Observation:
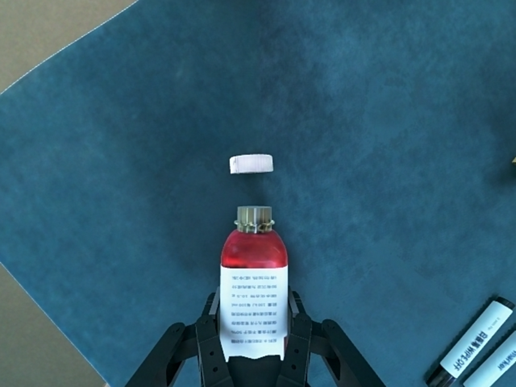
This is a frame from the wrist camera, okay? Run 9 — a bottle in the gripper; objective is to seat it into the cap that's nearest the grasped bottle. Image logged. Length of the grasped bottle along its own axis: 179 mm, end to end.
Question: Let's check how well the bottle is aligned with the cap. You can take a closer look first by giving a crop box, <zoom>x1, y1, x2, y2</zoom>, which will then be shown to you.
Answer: <zoom>130, 130, 370, 370</zoom>
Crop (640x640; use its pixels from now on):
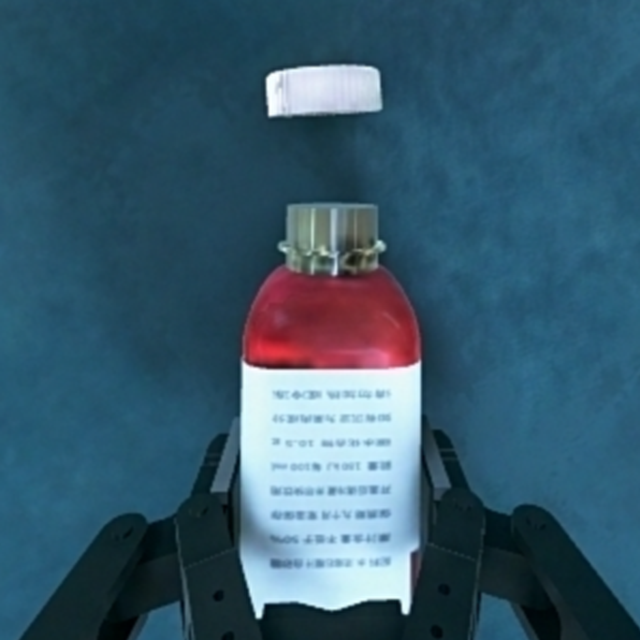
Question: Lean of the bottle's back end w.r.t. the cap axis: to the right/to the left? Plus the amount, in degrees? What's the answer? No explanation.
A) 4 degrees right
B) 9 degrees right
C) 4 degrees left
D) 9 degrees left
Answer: C
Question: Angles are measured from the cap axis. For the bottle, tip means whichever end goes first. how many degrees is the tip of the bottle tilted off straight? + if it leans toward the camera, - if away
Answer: -7°
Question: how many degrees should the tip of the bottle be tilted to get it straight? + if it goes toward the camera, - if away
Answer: +7°
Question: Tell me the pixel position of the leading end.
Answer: (332,205)
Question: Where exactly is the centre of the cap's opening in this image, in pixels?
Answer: (325,113)
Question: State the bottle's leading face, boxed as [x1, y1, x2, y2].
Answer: [287, 203, 377, 208]
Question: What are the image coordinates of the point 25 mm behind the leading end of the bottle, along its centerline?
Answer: (331,274)
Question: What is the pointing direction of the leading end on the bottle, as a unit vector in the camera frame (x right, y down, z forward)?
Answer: [0.01, -1.00, 0.02]
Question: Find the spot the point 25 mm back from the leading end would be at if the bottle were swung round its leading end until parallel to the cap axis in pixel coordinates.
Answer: (336,271)
